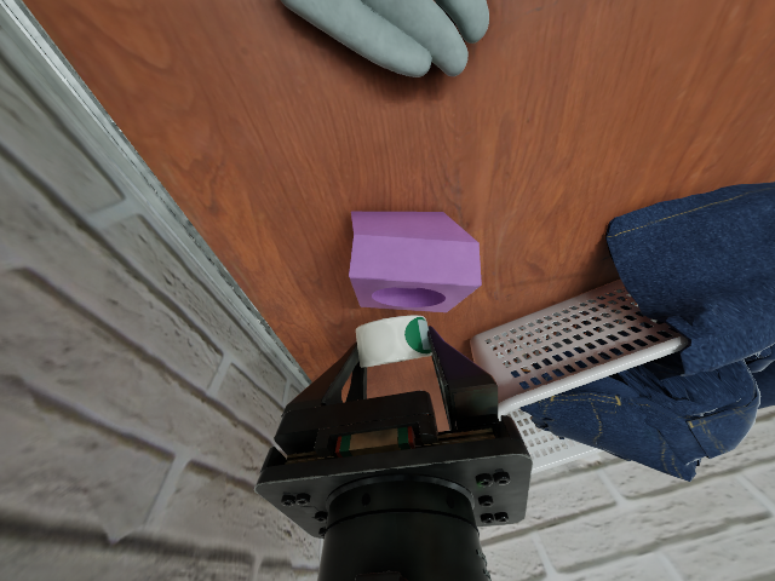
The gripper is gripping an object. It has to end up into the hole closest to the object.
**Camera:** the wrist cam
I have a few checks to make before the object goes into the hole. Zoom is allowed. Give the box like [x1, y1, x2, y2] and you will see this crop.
[310, 240, 490, 420]
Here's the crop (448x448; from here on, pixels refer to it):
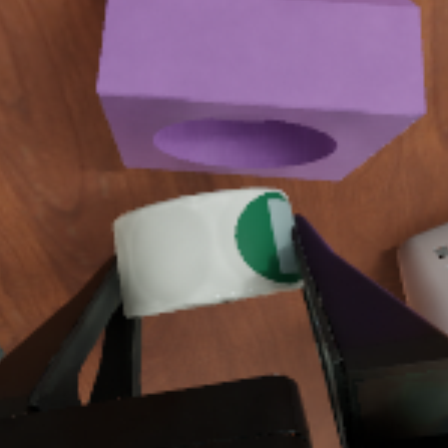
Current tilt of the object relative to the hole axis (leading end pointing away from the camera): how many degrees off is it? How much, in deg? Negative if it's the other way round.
-1
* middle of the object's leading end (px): (199, 208)
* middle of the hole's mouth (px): (243, 146)
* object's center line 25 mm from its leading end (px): (214, 292)
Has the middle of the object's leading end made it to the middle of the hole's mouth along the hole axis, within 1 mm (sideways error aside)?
no
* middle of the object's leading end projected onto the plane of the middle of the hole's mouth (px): (203, 150)
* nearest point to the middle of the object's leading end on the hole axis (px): (241, 206)
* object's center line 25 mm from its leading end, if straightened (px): (194, 293)
